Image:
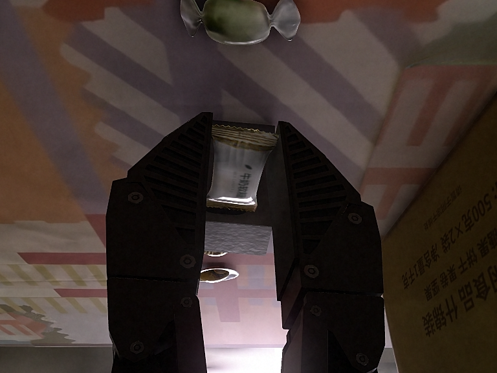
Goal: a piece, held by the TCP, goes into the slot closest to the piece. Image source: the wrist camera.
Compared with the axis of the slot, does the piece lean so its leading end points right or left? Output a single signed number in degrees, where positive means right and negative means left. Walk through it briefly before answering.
Leading end at [229, 209]
50 mm back along its center line: [242, 141]
If it were straight, that would be at [233, 142]
The difference has a component of 8.7 px right
At about 2.54 px/mm, that's 8.7 / 2.54 = 3.4 mm
Its rear end leans asin(3.4 / 50) = 4° that way, so its leading end points left
=> -4
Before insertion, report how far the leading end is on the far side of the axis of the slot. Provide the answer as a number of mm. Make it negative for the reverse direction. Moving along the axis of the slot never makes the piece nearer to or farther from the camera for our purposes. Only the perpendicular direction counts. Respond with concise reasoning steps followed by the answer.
Leading end at [229, 209], slot at [224, 206]
Gap along the axis ≈ 2.1 mm
Pushed straight in, it lands at [229, 211]
Its miss has a component of 4.3 px to the near side
Scale that way ≈ 1.74 px/mm
Offset = 4.3 / 1.74 = 2.5 mm
=> -2.5
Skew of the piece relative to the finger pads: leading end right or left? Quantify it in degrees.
right, 1°
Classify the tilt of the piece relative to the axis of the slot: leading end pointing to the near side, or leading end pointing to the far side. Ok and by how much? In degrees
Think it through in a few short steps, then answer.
If it were straight, the piece would be seen about 31° from end-on
It's seen about 33° from end-on
Its rear end leans 33 - 31 = 2° to the far side, so its leading end points to the near side
=> near side, 2°
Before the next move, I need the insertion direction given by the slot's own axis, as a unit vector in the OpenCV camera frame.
[-0.07, 0.56, 0.82]
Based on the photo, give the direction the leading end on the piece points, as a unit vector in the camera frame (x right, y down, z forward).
[-0.14, 0.57, 0.81]
